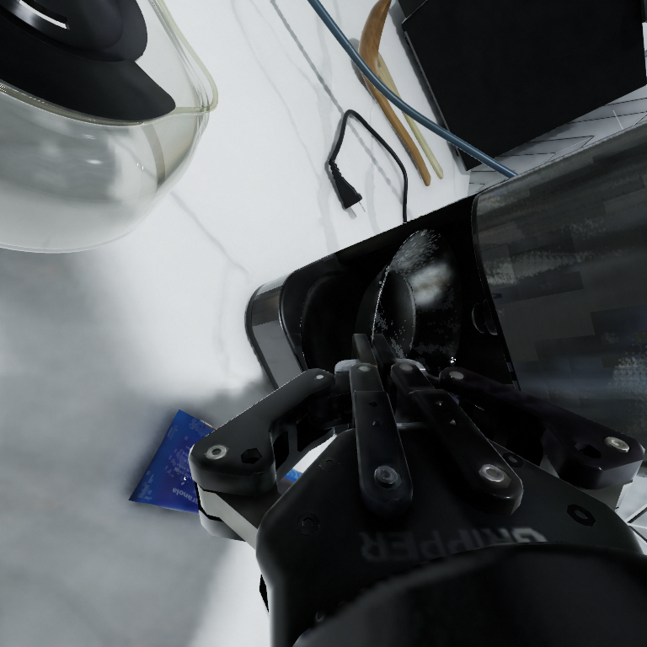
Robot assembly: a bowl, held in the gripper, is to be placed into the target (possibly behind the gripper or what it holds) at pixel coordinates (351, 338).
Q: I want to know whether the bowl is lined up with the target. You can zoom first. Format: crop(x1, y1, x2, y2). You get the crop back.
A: crop(230, 210, 480, 460)
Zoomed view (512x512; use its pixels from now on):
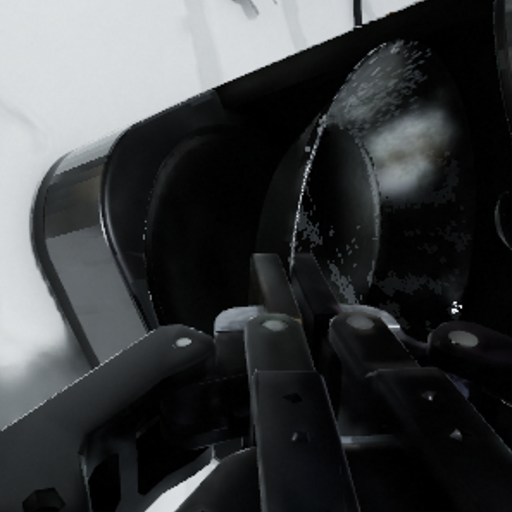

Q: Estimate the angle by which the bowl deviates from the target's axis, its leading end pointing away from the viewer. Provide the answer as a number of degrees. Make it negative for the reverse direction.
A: 1

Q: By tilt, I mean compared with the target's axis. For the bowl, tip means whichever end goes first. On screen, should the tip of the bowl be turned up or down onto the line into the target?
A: down

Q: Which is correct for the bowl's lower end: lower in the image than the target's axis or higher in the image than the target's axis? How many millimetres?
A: Higher, 2.2 mm

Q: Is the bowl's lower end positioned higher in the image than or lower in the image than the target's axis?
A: Higher

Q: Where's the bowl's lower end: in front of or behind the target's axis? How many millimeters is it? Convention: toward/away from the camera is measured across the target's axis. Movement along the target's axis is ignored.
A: In front, 11.0 mm

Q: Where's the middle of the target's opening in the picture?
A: (248, 263)

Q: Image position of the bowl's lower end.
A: (325, 244)

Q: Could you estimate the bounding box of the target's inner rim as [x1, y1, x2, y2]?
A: [146, 126, 324, 409]

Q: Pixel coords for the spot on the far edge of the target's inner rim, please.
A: (321, 250)

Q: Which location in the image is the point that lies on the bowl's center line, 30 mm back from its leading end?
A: (405, 254)

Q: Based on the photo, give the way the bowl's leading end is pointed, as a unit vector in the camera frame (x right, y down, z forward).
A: [-0.73, -0.10, 0.68]

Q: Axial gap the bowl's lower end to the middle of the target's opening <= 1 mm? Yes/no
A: No

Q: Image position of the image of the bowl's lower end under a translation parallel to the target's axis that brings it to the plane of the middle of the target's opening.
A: (231, 261)

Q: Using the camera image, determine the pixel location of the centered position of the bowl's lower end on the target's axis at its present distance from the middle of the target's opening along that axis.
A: (341, 247)
